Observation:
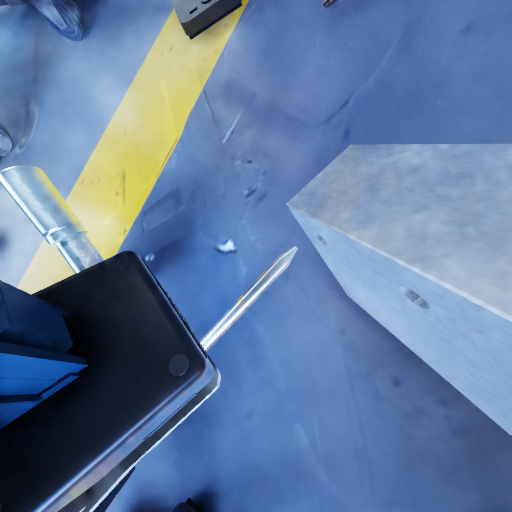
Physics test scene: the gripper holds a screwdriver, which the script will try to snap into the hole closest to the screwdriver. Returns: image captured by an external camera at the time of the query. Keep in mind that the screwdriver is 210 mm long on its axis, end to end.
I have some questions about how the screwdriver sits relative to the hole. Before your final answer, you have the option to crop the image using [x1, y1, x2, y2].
[250, 190, 360, 300]
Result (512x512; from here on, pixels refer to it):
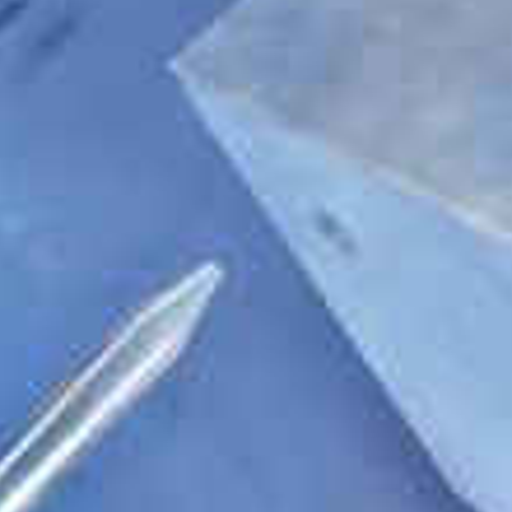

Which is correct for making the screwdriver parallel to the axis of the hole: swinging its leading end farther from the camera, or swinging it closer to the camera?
farther

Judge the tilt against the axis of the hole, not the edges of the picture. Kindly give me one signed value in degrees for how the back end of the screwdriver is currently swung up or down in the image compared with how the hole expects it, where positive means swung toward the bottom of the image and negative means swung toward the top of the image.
+4°

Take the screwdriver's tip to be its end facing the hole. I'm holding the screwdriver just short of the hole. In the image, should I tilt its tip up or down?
Down

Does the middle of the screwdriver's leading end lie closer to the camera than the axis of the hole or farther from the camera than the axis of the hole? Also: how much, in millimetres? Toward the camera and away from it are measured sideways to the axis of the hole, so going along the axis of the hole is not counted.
farther, 7.2 mm

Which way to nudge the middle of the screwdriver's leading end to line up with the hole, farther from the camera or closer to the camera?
closer
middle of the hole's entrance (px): (325, 224)
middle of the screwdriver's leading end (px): (216, 266)
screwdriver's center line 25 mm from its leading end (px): (27, 462)
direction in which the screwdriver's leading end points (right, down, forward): [0.67, -0.72, -0.16]
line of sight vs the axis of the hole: 77°

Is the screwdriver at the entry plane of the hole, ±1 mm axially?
no
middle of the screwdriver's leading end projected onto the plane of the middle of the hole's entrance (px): (282, 207)
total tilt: 7°
